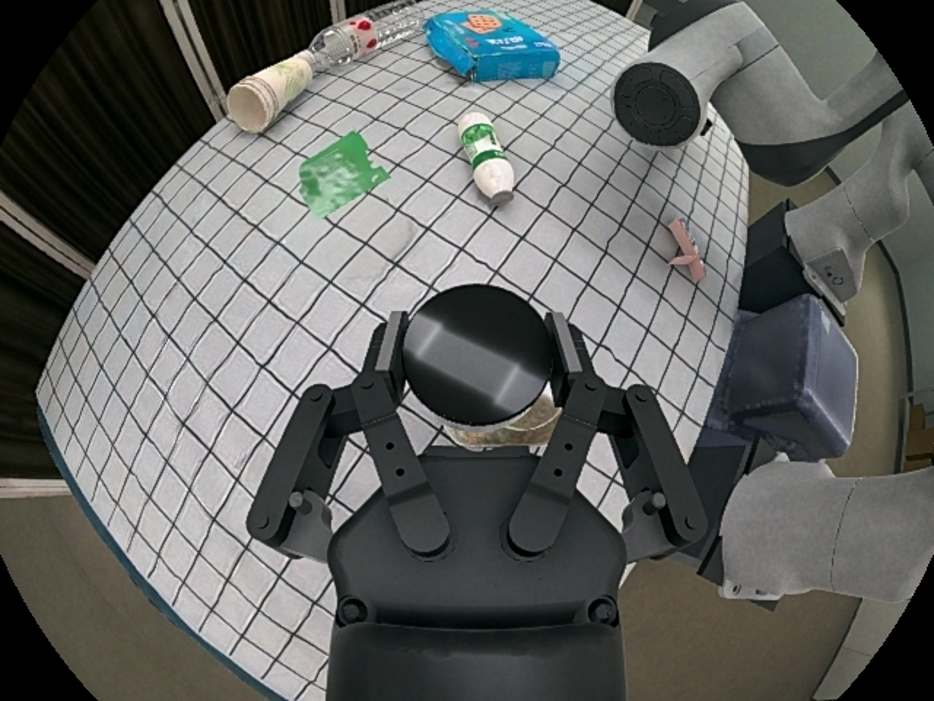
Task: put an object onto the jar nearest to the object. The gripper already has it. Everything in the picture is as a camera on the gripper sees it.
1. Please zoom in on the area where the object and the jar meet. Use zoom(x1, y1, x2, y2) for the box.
zoom(300, 210, 630, 540)
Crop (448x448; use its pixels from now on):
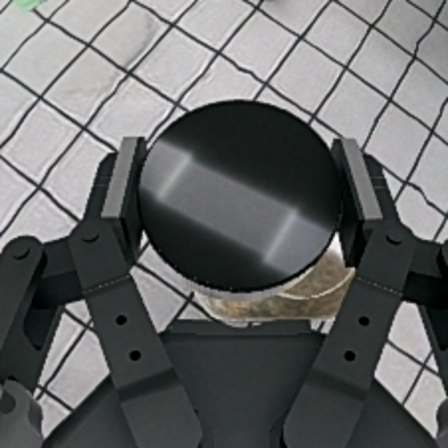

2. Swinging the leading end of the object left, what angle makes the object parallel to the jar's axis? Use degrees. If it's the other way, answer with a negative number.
6

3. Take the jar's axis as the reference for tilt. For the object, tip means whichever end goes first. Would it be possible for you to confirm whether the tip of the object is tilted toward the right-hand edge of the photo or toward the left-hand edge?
It is tilted toward the right-hand edge.

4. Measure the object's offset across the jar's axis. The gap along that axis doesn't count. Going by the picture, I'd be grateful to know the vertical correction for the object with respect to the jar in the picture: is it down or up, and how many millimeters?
Down, 3.5 mm

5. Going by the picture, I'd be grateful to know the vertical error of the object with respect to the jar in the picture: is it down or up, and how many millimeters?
Up, 3.5 mm

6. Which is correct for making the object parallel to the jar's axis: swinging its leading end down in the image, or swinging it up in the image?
Up

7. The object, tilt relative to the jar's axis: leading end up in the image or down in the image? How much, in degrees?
8 deg down
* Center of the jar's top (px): (304, 234)
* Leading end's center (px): (239, 207)
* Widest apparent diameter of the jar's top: 126 px
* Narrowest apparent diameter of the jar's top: 119 px
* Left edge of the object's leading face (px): (145, 208)
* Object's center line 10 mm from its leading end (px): (240, 196)
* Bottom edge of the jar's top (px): (306, 298)
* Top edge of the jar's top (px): (302, 172)
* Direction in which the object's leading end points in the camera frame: [0.00, 0.37, 0.93]

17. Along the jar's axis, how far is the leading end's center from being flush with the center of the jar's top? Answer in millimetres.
Can't tell exactly at this size: about 21 to 42 mm. A closer look would help.
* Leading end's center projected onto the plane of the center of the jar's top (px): (227, 224)
